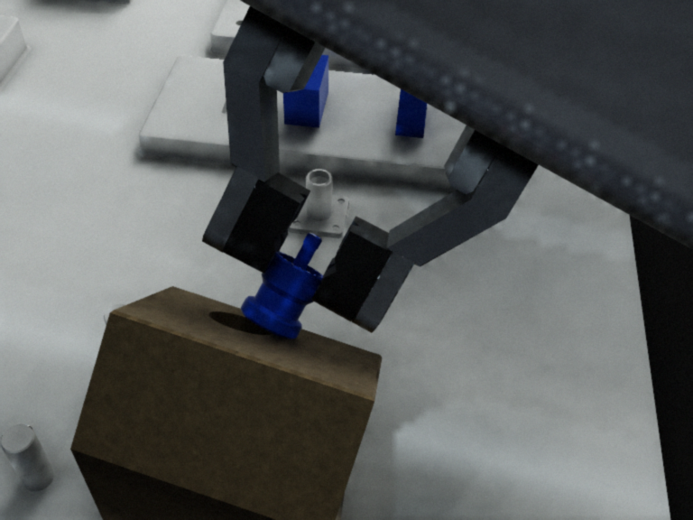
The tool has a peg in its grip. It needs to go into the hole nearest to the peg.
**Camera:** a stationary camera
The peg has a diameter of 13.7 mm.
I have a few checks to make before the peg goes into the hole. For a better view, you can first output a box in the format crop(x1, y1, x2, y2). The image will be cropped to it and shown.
crop(170, 190, 390, 410)
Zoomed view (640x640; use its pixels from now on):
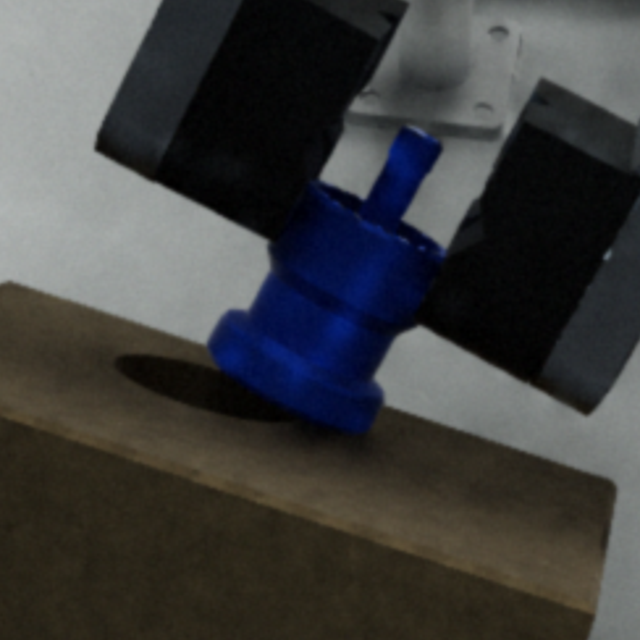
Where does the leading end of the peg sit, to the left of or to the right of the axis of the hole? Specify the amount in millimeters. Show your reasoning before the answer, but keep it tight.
Leading end at (285, 390), hole at (207, 387)
Gap along the axis ≈ 1.6 mm
Pushed straight in, it lands at (279, 411)
Its miss has a component of 75.4 px right
Scale that way ≈ 13.56 px/mm
Offset = 75.4 / 13.56 = 5.6 mm
Final answer: right, 5.6 mm
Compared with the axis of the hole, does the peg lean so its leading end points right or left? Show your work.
Leading end at (285, 390)
20 mm back along its center line: (413, 153)
If it were straight, that would be at (365, 133)
The difference has a component of 51.8 px right
At about 13.69 px/mm, that's 51.8 / 13.69 = 3.8 mm
Its rear end leans asin(3.8 / 20) = 11° that way, so its leading end points left
Final answer: left
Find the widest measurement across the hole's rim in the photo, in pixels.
194 px
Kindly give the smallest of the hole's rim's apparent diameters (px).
42 px
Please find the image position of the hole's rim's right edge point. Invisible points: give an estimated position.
(300, 415)
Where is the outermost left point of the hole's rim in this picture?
(114, 360)
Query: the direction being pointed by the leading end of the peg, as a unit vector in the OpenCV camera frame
[-0.48, 0.87, 0.08]
